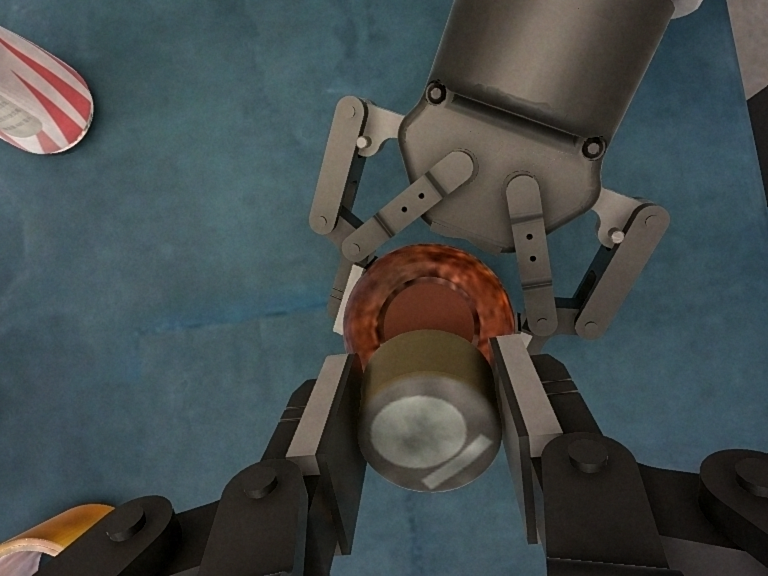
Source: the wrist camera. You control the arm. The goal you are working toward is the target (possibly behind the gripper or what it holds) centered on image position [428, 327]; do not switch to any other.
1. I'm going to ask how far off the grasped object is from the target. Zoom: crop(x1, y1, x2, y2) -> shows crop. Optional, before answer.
crop(290, 250, 590, 550)
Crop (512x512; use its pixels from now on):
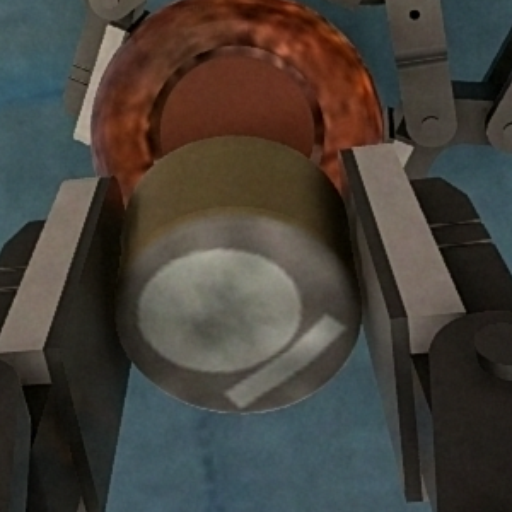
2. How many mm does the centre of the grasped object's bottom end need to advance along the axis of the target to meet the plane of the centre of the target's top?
Can't tell exactly from nearly end-on: roughly 15 to 30 mm. A side view would settle it.
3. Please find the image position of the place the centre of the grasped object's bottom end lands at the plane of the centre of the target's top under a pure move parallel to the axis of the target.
x=233, y=221
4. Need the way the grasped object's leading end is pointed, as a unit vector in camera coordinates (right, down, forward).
[0.07, -0.37, 0.93]
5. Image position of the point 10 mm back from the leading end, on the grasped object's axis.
x=236, y=280
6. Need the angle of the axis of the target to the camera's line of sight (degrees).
0.8
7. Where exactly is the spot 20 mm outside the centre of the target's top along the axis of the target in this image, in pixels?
x=238, y=130
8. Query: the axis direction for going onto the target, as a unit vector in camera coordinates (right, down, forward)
[0.08, 0.09, 0.99]
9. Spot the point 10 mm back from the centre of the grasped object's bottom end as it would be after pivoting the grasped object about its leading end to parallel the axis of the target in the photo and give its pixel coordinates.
x=235, y=245
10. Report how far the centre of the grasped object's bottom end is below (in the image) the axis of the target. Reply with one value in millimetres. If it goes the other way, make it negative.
+14.3
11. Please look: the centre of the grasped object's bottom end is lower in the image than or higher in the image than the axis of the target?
Lower
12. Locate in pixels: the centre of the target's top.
x=236, y=131
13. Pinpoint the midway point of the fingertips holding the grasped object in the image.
x=234, y=248
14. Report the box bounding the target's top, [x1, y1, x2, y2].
[159, 55, 314, 209]
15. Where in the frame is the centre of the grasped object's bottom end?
x=235, y=235
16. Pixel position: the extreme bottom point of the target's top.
x=237, y=210
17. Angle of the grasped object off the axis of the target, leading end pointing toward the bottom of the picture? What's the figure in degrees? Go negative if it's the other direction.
-26.8
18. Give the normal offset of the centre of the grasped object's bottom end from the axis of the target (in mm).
14.3
